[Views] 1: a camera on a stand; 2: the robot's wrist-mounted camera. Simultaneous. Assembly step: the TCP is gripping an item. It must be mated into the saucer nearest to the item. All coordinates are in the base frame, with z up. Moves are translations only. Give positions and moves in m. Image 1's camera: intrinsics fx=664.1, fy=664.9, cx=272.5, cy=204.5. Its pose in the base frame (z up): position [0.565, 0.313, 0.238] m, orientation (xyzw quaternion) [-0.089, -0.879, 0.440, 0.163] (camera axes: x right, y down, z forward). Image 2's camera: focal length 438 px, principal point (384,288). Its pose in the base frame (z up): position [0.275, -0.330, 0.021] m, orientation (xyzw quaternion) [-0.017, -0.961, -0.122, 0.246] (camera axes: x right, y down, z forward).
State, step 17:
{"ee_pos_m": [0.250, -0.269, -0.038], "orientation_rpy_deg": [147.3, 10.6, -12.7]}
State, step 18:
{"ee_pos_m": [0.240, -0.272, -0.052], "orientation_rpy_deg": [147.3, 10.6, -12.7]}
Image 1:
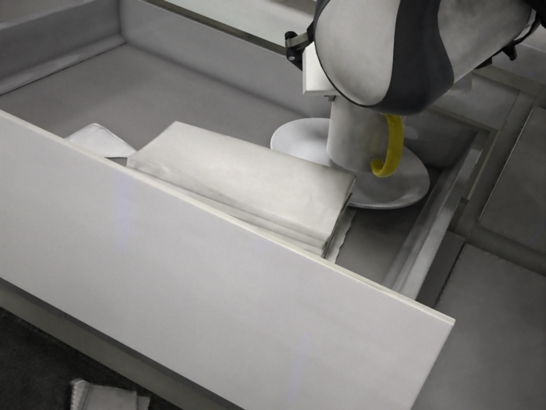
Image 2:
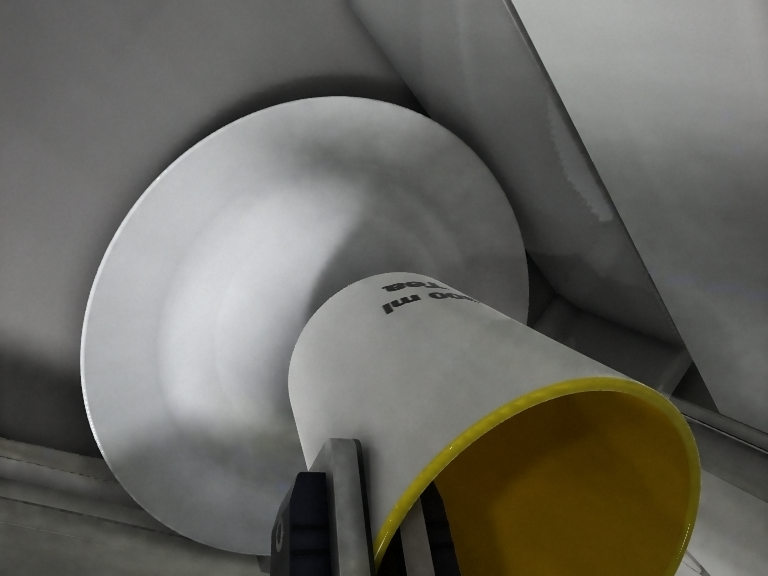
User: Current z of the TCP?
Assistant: -0.052 m

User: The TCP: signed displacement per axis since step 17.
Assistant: [-0.010, -0.003, -0.014]
